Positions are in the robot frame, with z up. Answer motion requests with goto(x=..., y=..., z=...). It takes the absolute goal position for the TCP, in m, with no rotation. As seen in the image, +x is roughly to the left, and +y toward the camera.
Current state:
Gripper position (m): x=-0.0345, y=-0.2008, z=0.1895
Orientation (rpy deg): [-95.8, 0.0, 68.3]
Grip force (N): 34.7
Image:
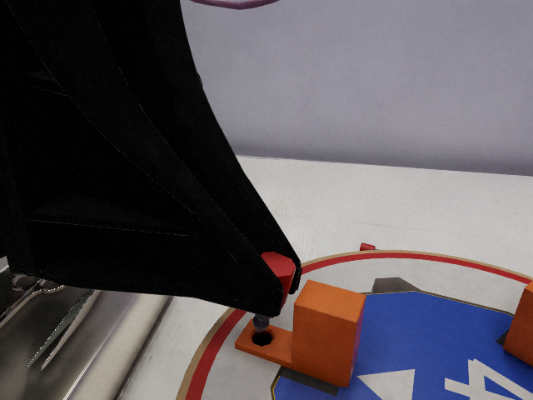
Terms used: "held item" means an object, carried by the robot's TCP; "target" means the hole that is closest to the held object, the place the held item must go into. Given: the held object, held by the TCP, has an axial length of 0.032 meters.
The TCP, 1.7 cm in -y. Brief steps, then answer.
Now at x=-0.0345, y=-0.2008, z=0.1895
Move by x=0.0000, y=-0.0170, z=0.0000
x: -0.0345 + 0.0000 = -0.0345
y: -0.2008 - 0.0170 = -0.2178
z: 0.1895 + 0.0000 = 0.1895
So: goto(x=-0.0345, y=-0.2178, z=0.1895)

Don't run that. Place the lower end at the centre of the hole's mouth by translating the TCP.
goto(x=-0.0357, y=-0.2026, z=0.1847)

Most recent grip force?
34.7 N
